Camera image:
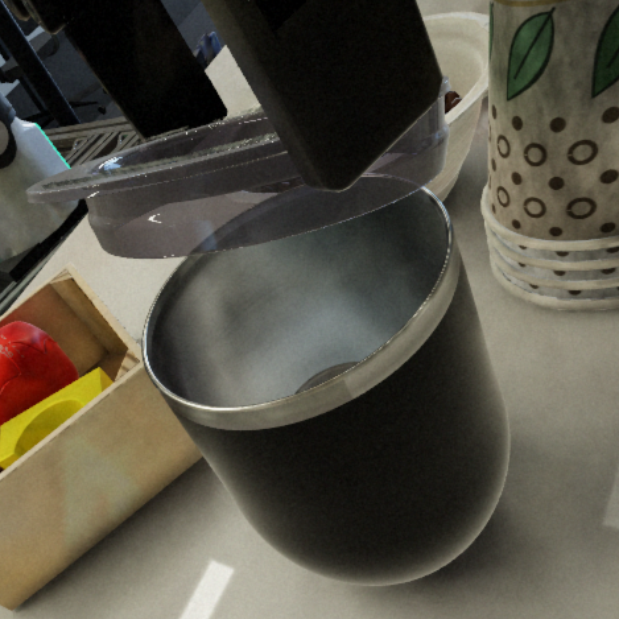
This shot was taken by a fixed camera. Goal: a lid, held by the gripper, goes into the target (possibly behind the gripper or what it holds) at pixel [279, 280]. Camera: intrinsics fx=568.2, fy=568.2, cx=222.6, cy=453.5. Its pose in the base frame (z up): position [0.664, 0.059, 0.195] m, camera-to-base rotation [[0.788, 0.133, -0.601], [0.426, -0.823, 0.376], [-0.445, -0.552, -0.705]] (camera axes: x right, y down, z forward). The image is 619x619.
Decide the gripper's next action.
Tilt the lid's upper end 16 deg left and 16 deg closer to the camera, pivoting on its lower end. Move the lid 4 mm left and 1 mm closer to the camera. Then push it straight in.
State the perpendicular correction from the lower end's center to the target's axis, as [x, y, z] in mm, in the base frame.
[-2.7, -2.9, 0.0]
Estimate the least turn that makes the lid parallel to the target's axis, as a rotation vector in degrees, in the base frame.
[22, -3, 0]
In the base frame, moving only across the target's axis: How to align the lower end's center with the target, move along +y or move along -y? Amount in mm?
-y, 3 mm
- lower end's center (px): (262,202)
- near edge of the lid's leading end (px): (301,237)
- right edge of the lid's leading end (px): (434,159)
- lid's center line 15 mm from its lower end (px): (248,124)
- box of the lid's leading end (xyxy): [101, 156, 444, 261]
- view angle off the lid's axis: 80 deg
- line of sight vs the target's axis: 56 deg
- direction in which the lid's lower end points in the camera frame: [0.22, 0.81, 0.54]
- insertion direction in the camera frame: [0.44, 0.55, 0.71]
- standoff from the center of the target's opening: 19 mm
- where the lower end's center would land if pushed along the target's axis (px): (293,271)
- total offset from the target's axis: 4 mm
